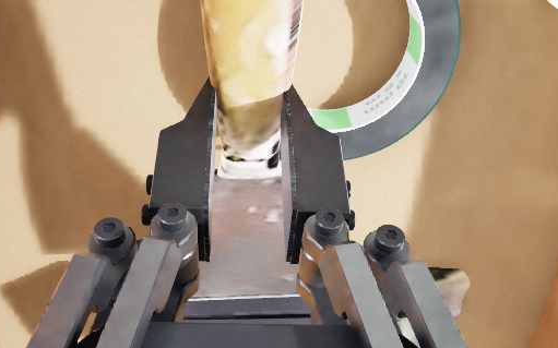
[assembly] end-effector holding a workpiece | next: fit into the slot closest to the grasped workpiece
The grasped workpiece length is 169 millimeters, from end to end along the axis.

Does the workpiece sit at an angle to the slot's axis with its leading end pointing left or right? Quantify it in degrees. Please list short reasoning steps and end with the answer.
Leading end at (247, 298)
50 mm back along its center line: (246, 222)
If it were straight, that would be at (248, 220)
The difference has a component of 1.8 px left
At about 2.71 px/mm, that's 1.8 / 2.71 = 0.7 mm
Its rear end leans asin(0.7 / 50) = 1° that way, so its leading end points right
Final answer: 1 deg right

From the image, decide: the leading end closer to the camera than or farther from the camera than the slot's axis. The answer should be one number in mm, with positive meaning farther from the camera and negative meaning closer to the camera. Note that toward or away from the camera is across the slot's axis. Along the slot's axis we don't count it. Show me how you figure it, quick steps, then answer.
Leading end at (247, 298), slot at (254, 315)
Gap along the axis ≈ 17.6 mm
Pushed straight in, it lands at (246, 320)
Its miss has a component of 4.9 px closer to the camera
Scale that way ≈ 1.88 px/mm
Offset = 4.9 / 1.88 = 2.6 mm
Final answer: -2.6

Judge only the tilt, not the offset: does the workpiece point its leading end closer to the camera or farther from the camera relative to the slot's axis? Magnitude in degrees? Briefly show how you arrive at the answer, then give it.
If it were straight, the workpiece would be seen about 35° from end-on
It's seen about 34° from end-on
Its rear end leans 35 - 34 = 1° closer to the camera, so its leading end points farther from the camera
Final answer: 1 deg farther
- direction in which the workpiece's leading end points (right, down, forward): [-0.02, 0.66, 0.75]
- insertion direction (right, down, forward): [-0.04, 0.67, 0.74]
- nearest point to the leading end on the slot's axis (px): (255, 293)
